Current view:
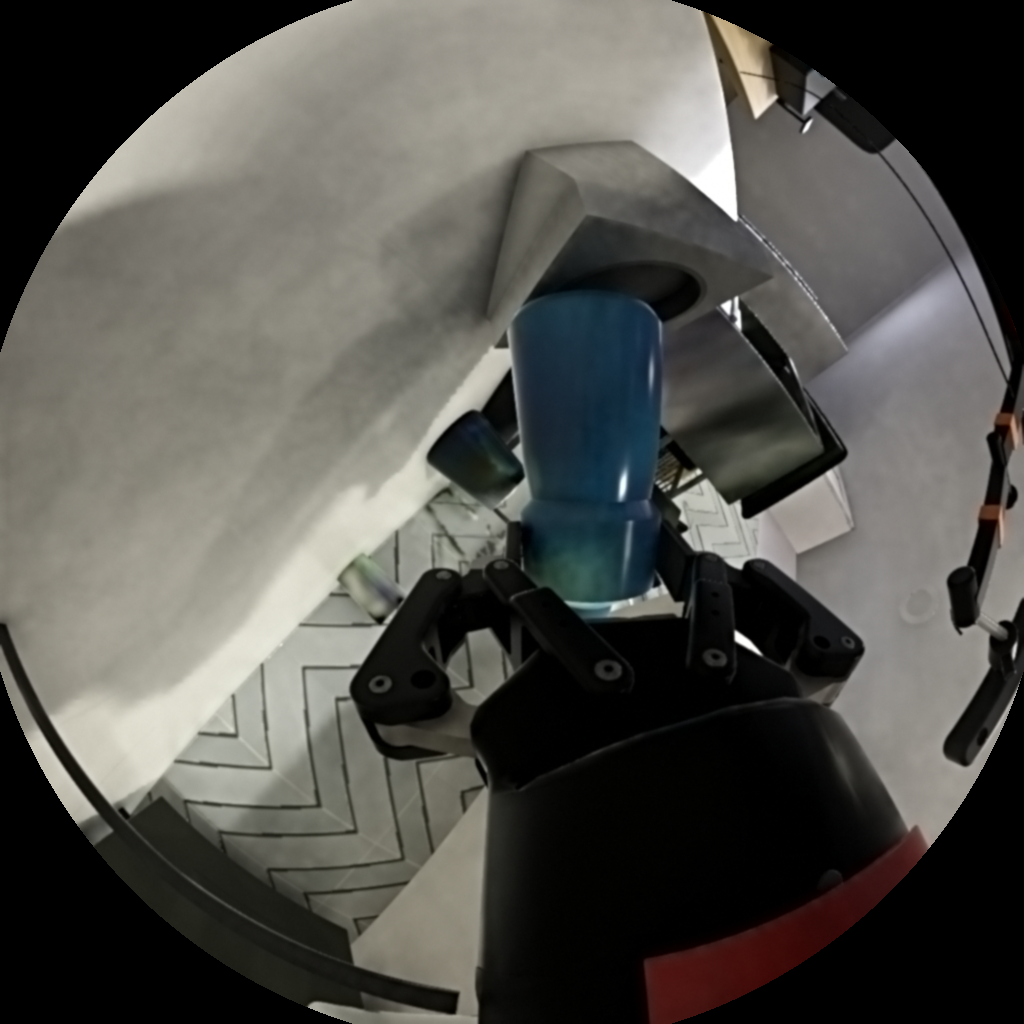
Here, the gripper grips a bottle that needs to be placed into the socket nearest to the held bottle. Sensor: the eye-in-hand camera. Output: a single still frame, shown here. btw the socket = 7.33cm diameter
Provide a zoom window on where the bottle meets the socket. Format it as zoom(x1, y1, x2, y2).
zoom(330, 210, 860, 740)
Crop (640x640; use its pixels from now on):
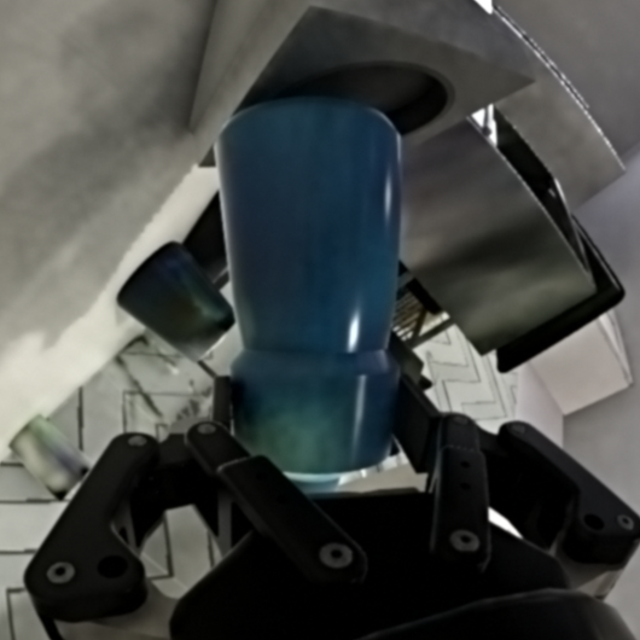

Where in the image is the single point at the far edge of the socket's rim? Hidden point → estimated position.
(362, 145)

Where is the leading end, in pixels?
(307, 134)

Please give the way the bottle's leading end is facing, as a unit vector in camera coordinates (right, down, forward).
[-0.02, -0.99, -0.11]

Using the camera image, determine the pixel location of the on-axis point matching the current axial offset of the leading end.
(362, 127)

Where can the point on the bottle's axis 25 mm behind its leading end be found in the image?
(311, 194)

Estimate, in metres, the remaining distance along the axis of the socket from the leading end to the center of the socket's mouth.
0.0065 m

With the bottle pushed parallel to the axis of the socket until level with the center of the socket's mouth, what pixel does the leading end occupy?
(304, 120)

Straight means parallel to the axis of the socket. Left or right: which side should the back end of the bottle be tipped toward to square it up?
Right

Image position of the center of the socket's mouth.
(359, 113)
